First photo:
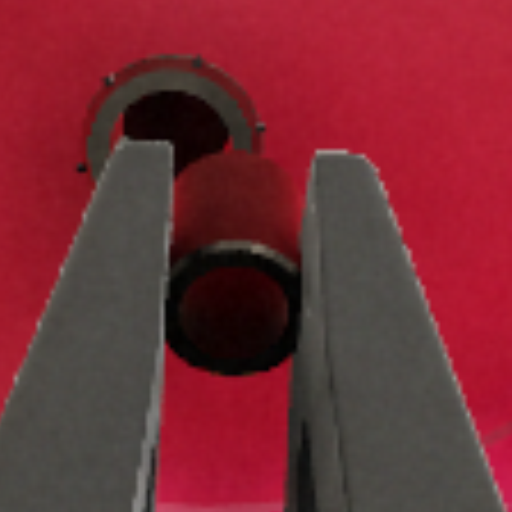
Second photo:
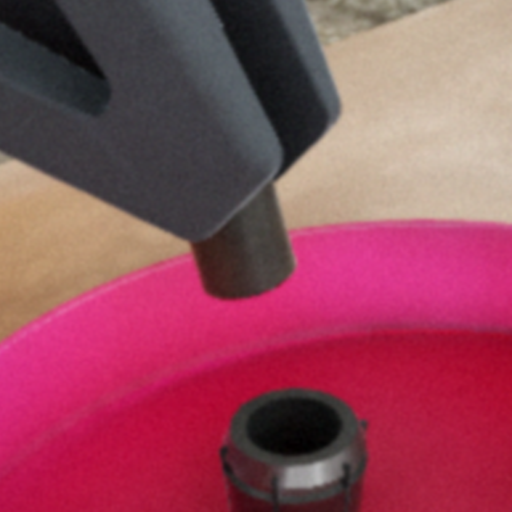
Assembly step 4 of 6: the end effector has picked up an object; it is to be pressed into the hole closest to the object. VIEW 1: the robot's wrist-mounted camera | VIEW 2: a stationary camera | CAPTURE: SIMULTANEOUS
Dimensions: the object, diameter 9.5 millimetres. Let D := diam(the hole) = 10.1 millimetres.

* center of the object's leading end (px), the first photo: (234, 211)
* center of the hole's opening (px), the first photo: (170, 150)
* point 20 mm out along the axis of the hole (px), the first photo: (160, 188)
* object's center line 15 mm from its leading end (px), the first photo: (234, 313)
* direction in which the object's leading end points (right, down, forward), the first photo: [0.01, -0.26, 0.97]
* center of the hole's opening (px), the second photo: (293, 425)
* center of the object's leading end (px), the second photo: (250, 278)
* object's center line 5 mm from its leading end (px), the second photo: (237, 233)
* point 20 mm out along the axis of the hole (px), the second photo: (288, 265)
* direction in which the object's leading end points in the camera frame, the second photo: [0.24, 0.92, 0.32]
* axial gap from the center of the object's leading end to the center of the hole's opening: 0.0209 m
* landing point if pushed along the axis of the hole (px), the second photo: (258, 449)
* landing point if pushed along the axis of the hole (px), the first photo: (232, 168)

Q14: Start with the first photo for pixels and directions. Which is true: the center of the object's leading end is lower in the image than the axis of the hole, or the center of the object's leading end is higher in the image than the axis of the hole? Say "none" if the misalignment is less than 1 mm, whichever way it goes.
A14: lower

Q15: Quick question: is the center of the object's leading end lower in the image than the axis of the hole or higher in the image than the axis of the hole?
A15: lower

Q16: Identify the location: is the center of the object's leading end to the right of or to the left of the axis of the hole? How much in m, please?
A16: right, 0.0051 m

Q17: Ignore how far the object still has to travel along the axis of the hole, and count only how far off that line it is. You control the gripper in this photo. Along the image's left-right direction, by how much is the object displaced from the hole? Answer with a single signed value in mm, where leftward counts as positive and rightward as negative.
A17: -5.1 mm

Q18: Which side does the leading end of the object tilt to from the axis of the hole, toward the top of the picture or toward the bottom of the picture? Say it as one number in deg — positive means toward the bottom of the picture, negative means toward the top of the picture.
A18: -15

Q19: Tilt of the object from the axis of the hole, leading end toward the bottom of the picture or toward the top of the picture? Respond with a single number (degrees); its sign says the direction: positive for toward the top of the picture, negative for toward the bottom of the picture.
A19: +15

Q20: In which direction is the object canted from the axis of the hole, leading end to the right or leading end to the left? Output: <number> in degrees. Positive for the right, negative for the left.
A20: 0

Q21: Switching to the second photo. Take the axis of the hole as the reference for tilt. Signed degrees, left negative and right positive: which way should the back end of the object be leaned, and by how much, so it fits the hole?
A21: +13°

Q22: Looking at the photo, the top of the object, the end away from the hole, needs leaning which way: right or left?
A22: right

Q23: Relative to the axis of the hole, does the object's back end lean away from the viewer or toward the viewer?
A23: away

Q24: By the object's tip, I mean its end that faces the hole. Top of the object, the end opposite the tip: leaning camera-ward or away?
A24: Away
